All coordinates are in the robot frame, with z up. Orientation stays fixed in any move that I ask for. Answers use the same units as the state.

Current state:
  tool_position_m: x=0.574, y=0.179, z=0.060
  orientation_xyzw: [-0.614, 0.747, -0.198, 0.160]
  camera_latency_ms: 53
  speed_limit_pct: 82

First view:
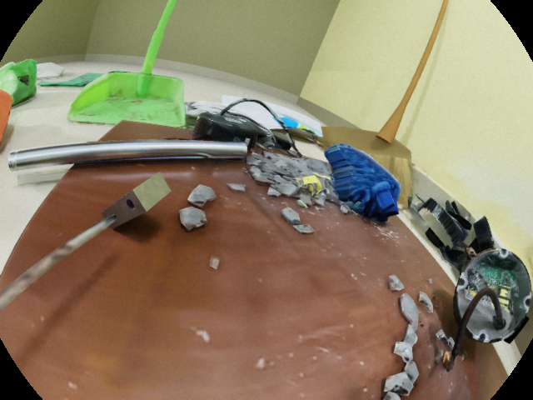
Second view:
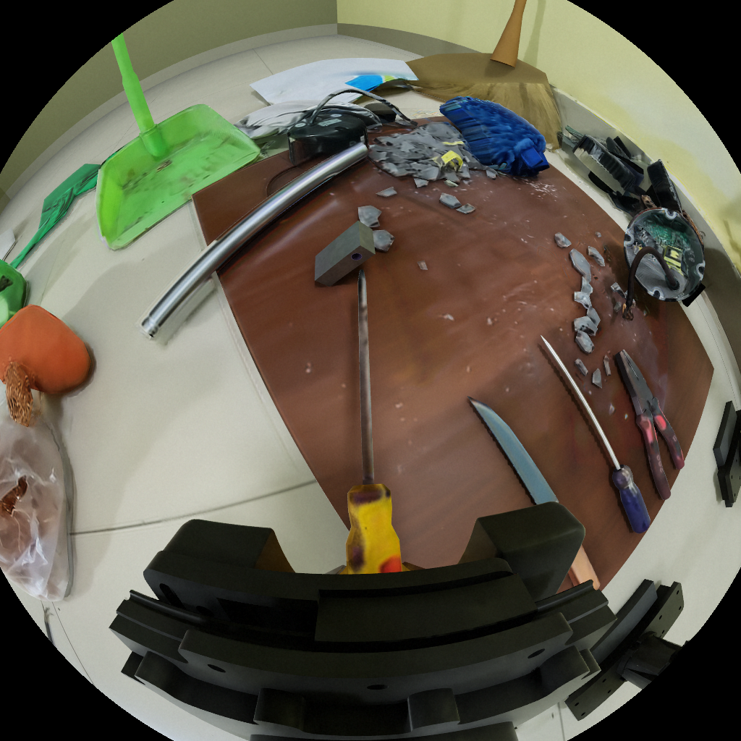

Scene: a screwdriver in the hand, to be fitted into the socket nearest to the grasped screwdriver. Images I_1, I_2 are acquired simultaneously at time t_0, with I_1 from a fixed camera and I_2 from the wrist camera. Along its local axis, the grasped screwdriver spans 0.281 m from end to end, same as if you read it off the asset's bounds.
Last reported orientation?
[-0.614, 0.747, -0.198, 0.160]
